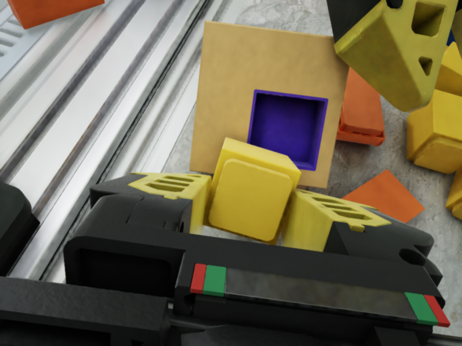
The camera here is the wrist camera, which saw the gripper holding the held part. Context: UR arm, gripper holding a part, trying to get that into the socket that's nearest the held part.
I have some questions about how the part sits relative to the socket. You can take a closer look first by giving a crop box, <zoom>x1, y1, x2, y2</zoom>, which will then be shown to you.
<zoom>120, 50, 400, 330</zoom>
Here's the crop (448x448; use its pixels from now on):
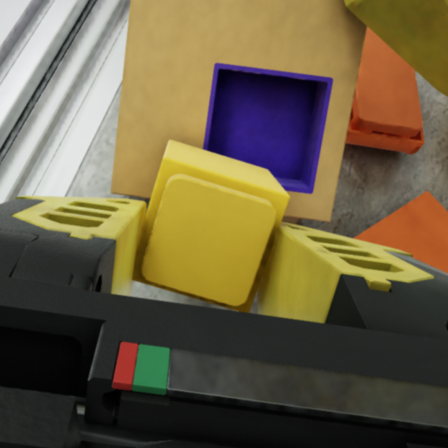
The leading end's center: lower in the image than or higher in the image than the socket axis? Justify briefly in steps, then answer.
Leading end at (203, 203), socket at (264, 129)
Gap along the axis ≈ 2.7 mm
Pushed straight in, it lands at (203, 201)
Its miss has a component of 72.2 px toward the bottom of the picture
Scale that way ≈ 3.22 px/mm
Offset = 72.2 / 3.22 = 22.4 mm
Final answer: lower
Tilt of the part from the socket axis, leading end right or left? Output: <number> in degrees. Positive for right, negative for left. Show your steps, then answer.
Leading end at (203, 203)
30 mm back along its center line: (206, 228)
If it were straight, that would be at (204, 228)
The difference has a component of 2.2 px right
At about 3.91 px/mm, that's 2.2 / 3.91 = 0.6 mm
Its tail end leans asin(0.6 / 30) = 1° that way, so its leading end points left
Final answer: -1
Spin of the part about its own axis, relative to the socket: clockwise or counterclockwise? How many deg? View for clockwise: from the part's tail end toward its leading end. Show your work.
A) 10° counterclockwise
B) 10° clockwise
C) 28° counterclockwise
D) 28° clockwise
Across its leading end, its midline runs from (154, 188) to (252, 218)
Matched to the socket, that would run from (152, 196) to (254, 209)
So it's rolled about 10° clockwise
Final answer: B
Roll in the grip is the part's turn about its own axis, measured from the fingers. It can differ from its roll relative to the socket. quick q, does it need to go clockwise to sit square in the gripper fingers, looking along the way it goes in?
no
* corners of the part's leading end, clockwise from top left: (169, 138), (269, 169), (236, 265), (139, 236)
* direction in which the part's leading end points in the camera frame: [0.02, -0.21, 0.98]
